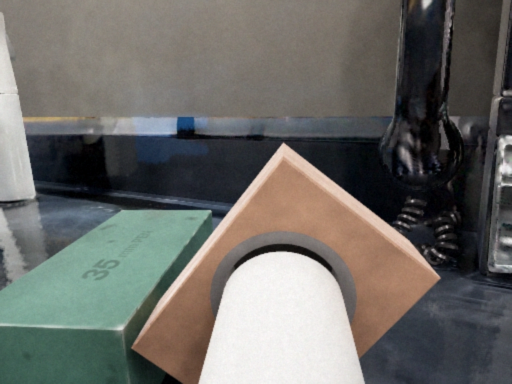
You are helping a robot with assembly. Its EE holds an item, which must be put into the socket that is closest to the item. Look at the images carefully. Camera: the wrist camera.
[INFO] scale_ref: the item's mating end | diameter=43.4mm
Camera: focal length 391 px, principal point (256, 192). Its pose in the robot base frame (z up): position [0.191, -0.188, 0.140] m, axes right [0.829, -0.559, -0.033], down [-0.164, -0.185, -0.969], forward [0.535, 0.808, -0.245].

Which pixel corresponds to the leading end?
(282, 304)
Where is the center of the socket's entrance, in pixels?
(282, 300)
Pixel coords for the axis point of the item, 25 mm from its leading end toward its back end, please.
(281, 352)
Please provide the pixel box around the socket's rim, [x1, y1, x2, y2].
[222, 244, 343, 352]
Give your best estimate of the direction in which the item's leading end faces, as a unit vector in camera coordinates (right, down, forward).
[0.07, -0.30, 0.95]
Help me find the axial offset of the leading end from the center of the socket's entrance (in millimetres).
2 mm
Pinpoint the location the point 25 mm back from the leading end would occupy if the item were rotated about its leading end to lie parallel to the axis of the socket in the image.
(281, 348)
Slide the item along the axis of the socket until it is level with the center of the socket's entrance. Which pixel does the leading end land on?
(282, 301)
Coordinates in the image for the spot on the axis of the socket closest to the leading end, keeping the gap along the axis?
(282, 303)
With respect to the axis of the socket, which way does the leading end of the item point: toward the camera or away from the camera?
toward
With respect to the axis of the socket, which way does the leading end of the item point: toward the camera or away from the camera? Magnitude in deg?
toward, 3 degrees
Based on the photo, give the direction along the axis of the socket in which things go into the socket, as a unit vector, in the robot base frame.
[0.62, 0.79, 0.00]
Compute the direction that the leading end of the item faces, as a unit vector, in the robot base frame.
[0.62, 0.79, 0.05]
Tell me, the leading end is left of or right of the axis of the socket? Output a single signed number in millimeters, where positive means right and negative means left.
0
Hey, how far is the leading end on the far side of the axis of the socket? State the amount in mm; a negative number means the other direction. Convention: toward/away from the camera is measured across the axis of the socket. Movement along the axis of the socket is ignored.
+1
